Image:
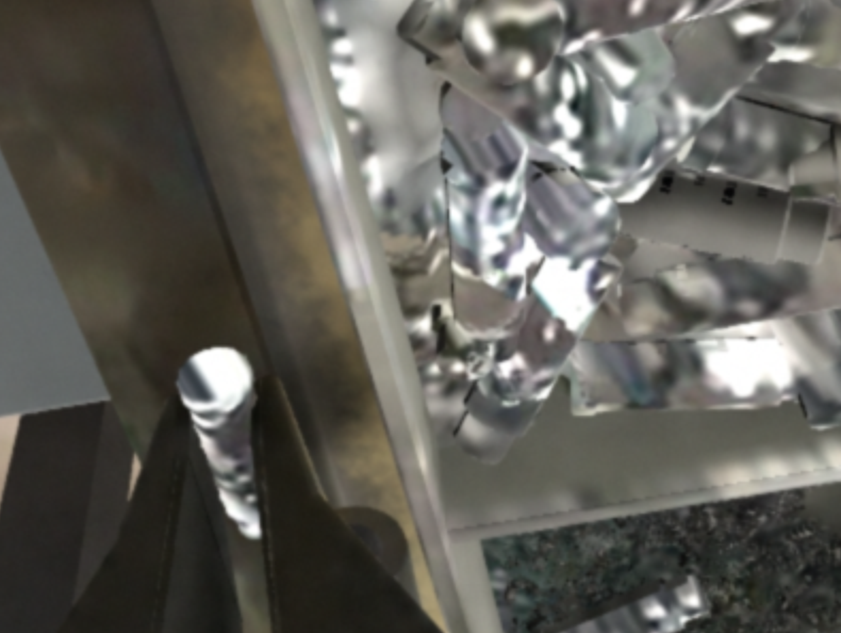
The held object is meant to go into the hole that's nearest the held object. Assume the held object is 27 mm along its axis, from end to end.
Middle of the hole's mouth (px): (349, 551)
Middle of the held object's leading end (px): (262, 521)
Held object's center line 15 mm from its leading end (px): (236, 442)
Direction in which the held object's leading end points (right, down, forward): [0.19, 0.74, 0.65]
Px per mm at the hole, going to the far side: 6.1
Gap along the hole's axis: 4.6 mm
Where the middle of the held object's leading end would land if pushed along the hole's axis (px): (269, 544)
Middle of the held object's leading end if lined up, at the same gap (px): (343, 528)
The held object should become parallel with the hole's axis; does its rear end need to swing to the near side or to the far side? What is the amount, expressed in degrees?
0°
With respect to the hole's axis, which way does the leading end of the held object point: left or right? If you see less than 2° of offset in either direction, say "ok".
ok
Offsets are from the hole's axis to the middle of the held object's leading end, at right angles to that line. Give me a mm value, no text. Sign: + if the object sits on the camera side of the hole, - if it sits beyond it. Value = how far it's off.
-4.8
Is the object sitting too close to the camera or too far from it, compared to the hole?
Too far
